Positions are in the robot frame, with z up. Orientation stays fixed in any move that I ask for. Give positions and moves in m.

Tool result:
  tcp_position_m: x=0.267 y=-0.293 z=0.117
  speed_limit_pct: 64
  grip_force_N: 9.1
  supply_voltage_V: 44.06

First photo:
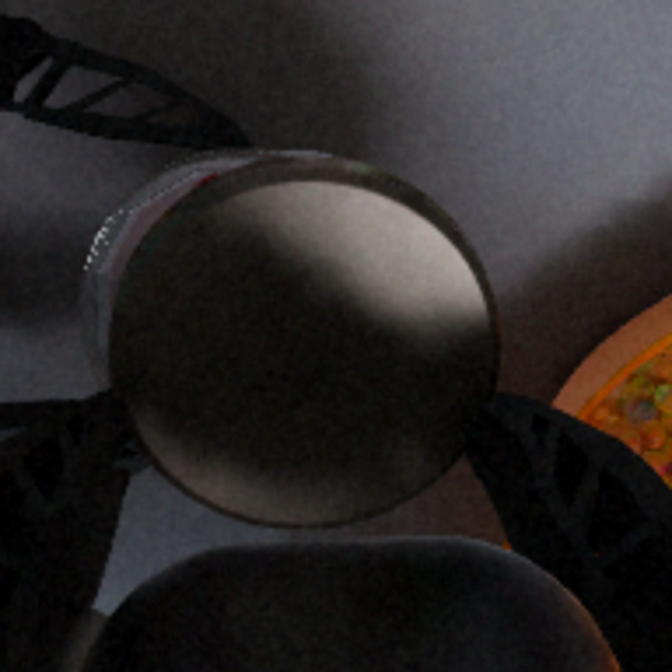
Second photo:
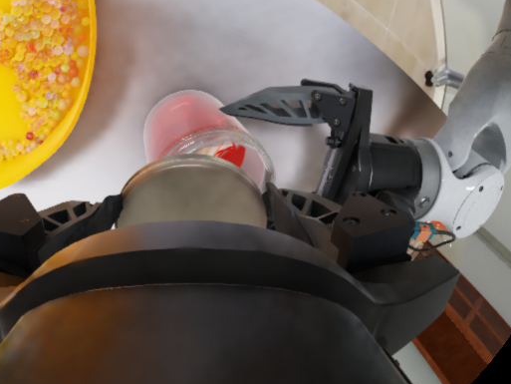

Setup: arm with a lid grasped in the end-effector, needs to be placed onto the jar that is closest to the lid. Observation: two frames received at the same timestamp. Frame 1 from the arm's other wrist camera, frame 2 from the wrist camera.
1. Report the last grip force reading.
9.1 N
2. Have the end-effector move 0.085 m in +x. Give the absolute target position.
x=0.352 y=-0.293 z=0.117
